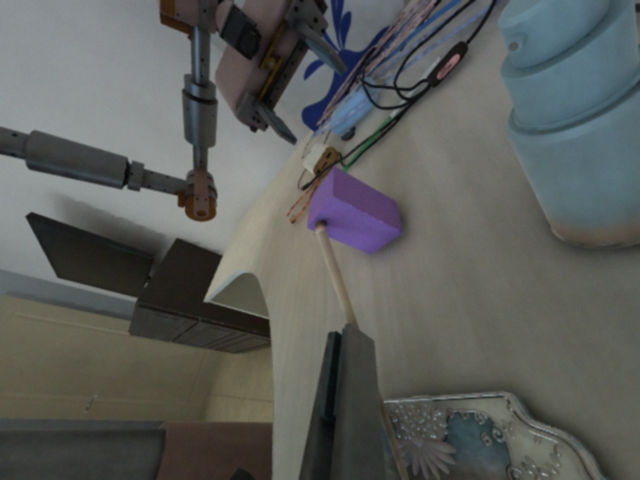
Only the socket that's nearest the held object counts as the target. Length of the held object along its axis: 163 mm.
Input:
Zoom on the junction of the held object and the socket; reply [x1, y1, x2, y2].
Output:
[260, 170, 360, 270]
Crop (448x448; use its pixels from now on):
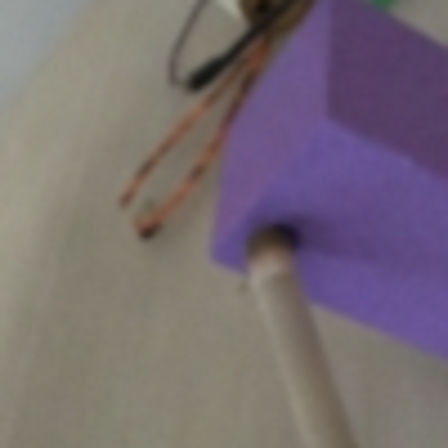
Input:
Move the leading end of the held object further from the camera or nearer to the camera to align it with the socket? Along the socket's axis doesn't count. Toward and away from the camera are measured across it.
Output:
further
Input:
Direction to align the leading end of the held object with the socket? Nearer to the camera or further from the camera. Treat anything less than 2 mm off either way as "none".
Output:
further
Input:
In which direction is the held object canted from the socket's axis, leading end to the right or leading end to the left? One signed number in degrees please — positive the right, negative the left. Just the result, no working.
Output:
-19
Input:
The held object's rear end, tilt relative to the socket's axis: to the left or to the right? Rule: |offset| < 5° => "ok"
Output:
right
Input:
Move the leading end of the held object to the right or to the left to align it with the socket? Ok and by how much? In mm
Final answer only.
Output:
3.5 mm right
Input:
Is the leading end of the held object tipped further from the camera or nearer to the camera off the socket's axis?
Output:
nearer
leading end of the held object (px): [260, 233]
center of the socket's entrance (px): [277, 241]
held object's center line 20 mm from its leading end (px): [288, 314]
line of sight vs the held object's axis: 53°
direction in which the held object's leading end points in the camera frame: [-0.26, -0.81, 0.53]
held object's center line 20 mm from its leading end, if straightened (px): [252, 312]
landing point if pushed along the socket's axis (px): [261, 230]
